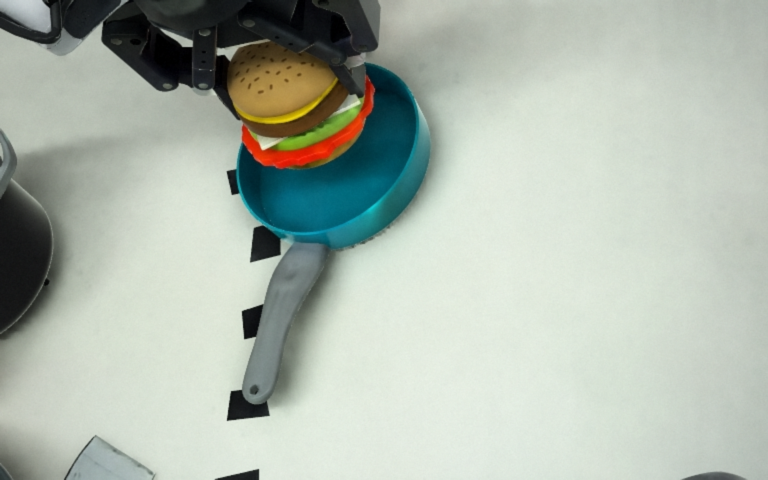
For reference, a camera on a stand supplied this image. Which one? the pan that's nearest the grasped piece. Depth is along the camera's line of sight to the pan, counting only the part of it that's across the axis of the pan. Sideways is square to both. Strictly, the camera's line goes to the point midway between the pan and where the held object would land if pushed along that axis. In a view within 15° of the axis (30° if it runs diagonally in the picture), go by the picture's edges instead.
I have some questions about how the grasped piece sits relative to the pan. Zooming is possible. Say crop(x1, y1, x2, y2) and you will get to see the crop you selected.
crop(210, 10, 510, 310)
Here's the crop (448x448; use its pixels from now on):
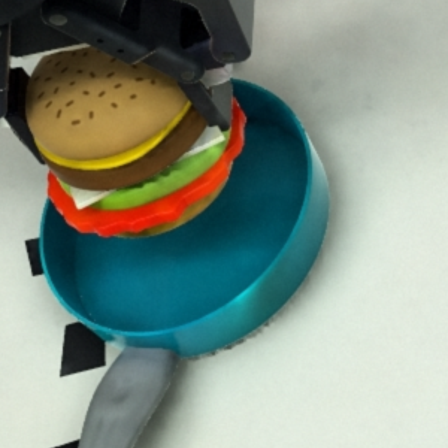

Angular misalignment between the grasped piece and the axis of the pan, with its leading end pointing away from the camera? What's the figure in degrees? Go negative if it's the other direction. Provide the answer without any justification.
-8

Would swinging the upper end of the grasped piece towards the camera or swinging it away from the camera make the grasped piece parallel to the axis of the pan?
towards

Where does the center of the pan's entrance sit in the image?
x=173, y=203

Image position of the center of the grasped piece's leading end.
x=159, y=181

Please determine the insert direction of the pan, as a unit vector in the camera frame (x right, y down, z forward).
[0.40, 0.47, 0.78]

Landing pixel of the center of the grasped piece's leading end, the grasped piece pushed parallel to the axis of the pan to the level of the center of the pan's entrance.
x=175, y=201

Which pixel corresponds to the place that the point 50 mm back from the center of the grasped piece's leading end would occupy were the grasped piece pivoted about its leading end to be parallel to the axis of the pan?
x=99, y=109
